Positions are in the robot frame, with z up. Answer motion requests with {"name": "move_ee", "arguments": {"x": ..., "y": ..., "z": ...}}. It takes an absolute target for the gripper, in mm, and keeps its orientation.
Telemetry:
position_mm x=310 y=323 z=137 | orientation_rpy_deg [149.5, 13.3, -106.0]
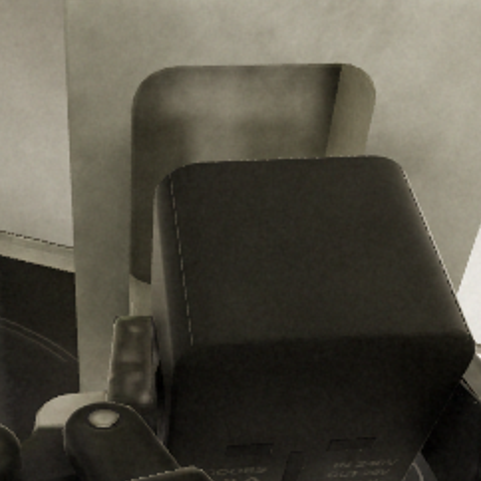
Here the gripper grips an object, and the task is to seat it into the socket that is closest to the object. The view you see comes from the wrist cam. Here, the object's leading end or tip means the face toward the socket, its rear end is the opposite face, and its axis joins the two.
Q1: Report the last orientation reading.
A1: [149.5, 13.3, -106.0]
